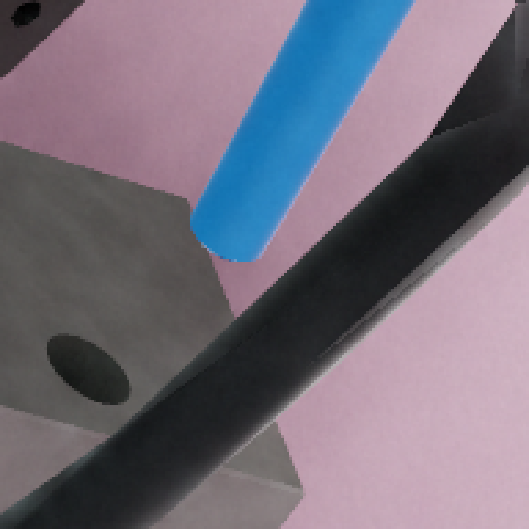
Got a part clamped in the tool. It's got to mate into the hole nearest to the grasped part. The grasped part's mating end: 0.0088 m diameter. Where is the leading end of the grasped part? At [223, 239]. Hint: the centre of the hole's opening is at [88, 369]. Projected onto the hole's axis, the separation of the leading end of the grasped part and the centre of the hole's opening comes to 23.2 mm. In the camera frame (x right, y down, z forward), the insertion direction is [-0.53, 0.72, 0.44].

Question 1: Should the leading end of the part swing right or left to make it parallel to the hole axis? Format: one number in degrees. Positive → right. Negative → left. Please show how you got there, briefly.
Leading end at [223, 239]
20 mm back along its center line: [312, 84]
If it were straight, that would be at [337, 87]
The difference has a component of 21.4 px left
At about 10.74 px/mm, that's 21.4 / 10.74 = 2.0 mm
Its tail end leans asin(2.0 / 20) = 6° that way, so its leading end points right
So: -6
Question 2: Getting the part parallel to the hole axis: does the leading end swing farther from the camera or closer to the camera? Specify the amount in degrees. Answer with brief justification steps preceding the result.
Leading end at [223, 239]
20 mm back along its center line: [312, 84]
If it were straight, that would be at [337, 87]
The difference has a component of 10.8 px closer to the camera
At about 4.66 px/mm, that's 10.8 / 4.66 = 2.3 mm
Its tail end leans asin(2.3 / 20) = 7° that way, so its leading end points farther from the camera
So: 7° closer
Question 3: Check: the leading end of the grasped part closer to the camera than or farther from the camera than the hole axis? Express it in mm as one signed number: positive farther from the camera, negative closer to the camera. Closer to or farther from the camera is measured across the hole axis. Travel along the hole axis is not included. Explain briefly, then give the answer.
Leading end at [223, 239], hole at [88, 369]
Gap along the axis ≈ 23.2 mm
Pushed straight in, it lands at [97, 409]
Its miss has a component of 27.4 px closer to the camera
Scale that way ≈ 5.13 px/mm
Offset = 27.4 / 5.13 = 5.3 mm
So: -5.3
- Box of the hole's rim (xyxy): [46, 334, 130, 404]
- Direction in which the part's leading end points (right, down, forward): [-0.42, 0.73, 0.54]
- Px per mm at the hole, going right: 10.2
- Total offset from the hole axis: 6.1 mm
